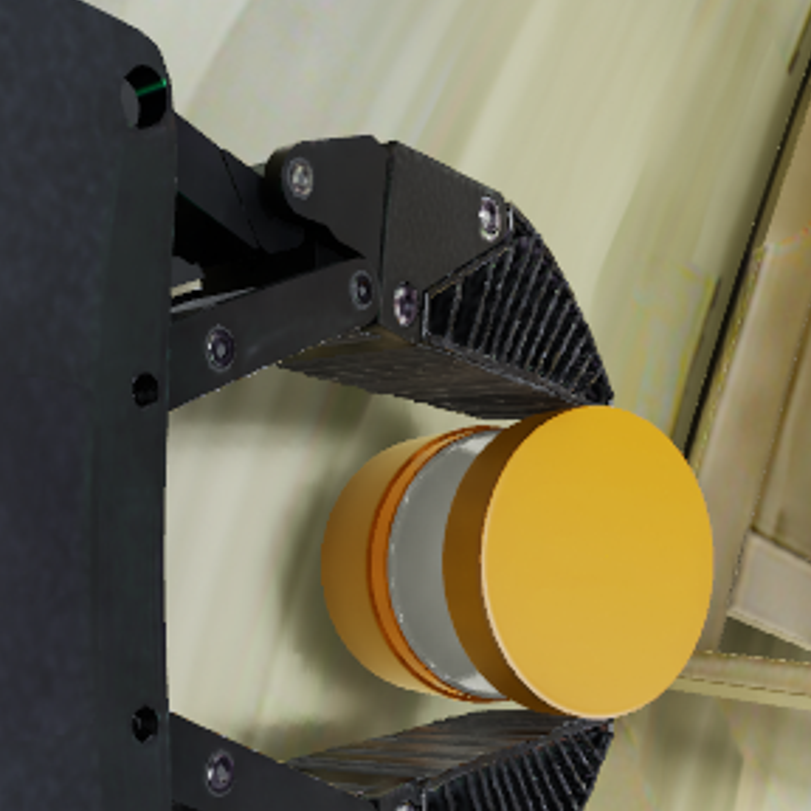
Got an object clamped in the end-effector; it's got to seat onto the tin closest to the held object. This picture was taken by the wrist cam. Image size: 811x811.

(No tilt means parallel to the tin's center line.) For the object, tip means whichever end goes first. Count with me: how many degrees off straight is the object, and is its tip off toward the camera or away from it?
6 degrees, toward the camera.
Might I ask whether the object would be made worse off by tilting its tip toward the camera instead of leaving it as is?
Yes
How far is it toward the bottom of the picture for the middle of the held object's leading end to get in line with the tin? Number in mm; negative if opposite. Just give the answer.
0.2
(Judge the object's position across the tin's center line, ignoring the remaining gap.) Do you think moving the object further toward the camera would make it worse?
No
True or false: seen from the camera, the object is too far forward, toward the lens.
False
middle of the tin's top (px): [507, 564]
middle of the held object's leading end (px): [566, 562]
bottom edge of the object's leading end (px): [568, 713]
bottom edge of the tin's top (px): [508, 702]
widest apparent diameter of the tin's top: 274 px
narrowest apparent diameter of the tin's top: 230 px
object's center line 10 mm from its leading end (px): [604, 562]
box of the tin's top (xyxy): [385, 428, 615, 701]
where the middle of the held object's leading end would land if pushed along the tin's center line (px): [517, 562]
